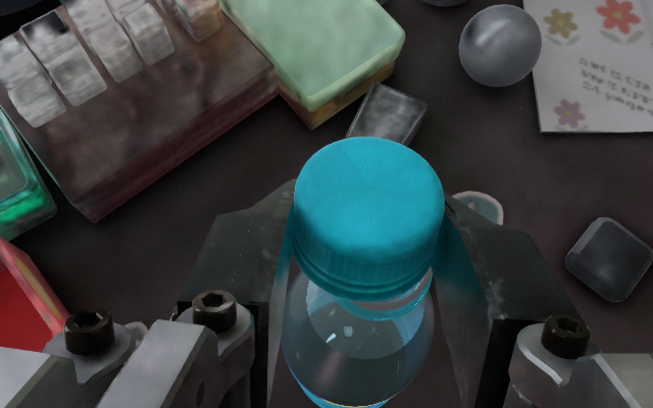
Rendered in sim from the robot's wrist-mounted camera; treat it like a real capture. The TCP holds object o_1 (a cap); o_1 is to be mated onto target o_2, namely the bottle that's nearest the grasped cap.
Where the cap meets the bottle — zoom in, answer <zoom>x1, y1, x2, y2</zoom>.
<zoom>270, 110, 510, 350</zoom>
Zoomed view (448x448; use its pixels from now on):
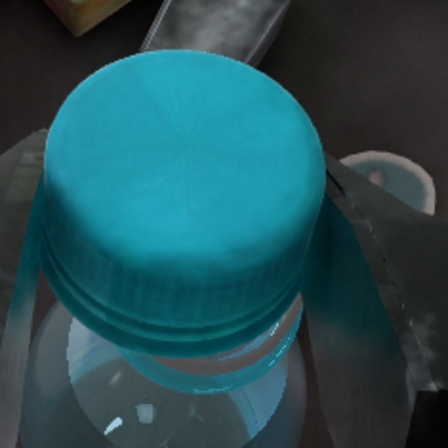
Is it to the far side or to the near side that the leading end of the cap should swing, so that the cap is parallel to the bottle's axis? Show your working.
If it were straight, the cap would be seen about 18° from end-on
It's seen about 32° from end-on
Its rear end leans 32 - 18 = 14° to the far side, so its leading end points to the near side
Answer: Far side
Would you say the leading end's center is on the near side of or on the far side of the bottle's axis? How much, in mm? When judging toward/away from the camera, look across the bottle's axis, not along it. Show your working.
Leading end at (172, 234), bottle at (211, 260)
Gap along the axis ≈ 13.6 mm
Pushed straight on, it lands at (165, 266)
Its miss has a component of 19.8 px to the near side
Scale that way ≈ 7.37 px/mm
Offset = 19.8 / 7.37 = 2.7 mm
Answer: Near side, 2.7 mm
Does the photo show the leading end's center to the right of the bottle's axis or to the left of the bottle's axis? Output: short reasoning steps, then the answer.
Leading end at (172, 234), bottle at (211, 260)
Gap along the axis ≈ 13.6 mm
Pushed straight on, it lands at (165, 266)
Its miss has a component of 42.6 px left
Scale that way ≈ 7.73 px/mm
Offset = 42.6 / 7.73 = 5.5 mm
Answer: Left
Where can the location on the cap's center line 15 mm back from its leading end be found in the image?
(185, 161)
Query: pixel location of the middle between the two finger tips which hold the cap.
(171, 161)
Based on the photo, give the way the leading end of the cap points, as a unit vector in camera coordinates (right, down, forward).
[-0.04, 0.57, 0.82]
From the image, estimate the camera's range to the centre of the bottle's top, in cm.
13.9 cm
